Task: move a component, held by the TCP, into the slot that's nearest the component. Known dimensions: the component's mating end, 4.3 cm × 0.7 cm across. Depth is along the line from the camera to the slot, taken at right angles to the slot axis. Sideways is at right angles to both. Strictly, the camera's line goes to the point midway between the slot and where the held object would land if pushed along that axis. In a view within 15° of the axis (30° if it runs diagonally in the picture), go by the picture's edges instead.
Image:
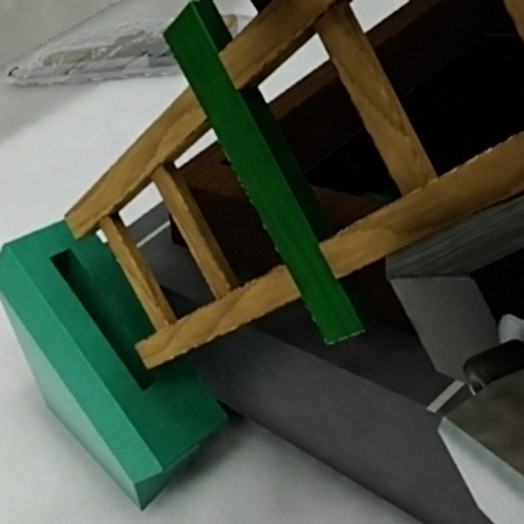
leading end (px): (114, 289)
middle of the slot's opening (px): (105, 318)
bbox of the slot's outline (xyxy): [49, 248, 162, 391]
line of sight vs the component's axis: 48 degrees
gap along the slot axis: 10.5 mm
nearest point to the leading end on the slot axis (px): (124, 297)
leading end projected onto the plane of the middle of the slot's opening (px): (95, 310)
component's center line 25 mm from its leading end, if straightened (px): (169, 224)
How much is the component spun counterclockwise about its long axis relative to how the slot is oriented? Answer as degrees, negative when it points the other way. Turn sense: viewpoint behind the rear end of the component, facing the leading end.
0
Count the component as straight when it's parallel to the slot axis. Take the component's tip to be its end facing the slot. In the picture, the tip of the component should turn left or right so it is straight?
right
